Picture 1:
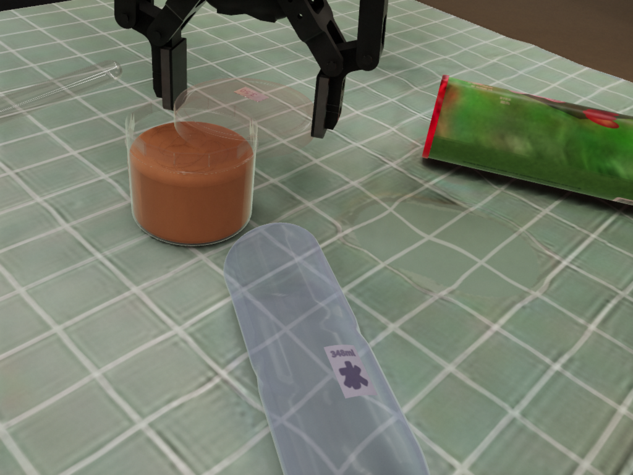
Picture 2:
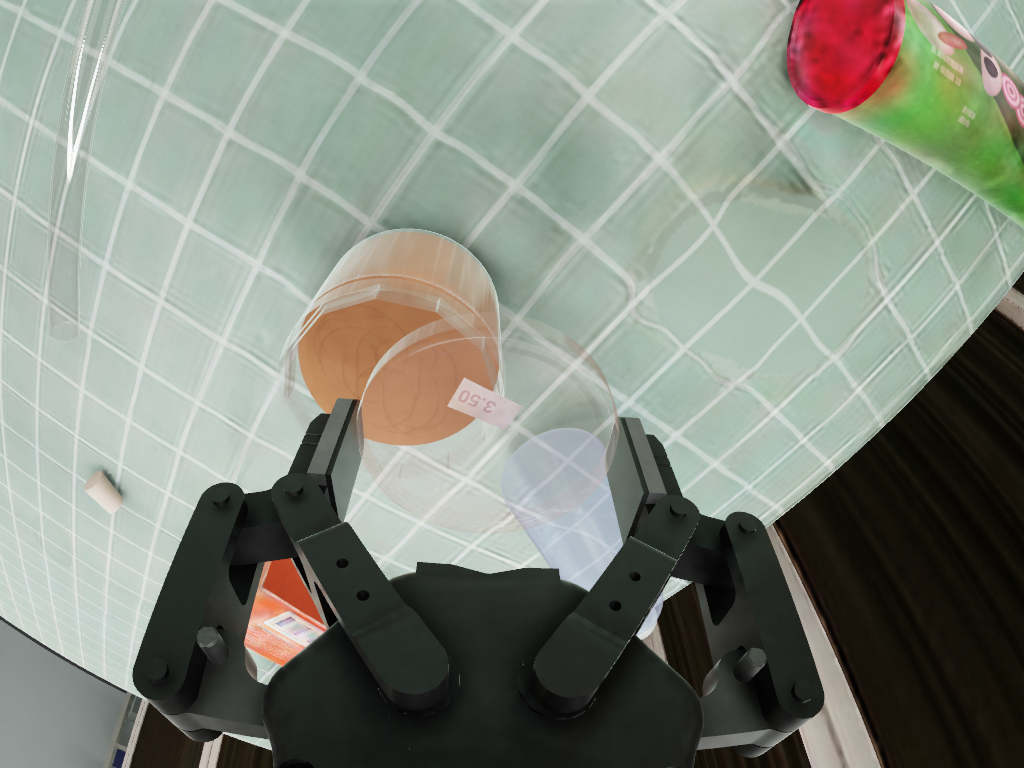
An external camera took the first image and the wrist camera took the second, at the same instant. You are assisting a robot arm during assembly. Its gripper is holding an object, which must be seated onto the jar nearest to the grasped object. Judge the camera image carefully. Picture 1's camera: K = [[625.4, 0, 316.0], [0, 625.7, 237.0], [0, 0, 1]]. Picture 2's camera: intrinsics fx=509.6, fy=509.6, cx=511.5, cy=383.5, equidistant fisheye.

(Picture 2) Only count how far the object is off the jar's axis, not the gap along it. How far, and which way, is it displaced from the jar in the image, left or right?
33.9 mm right
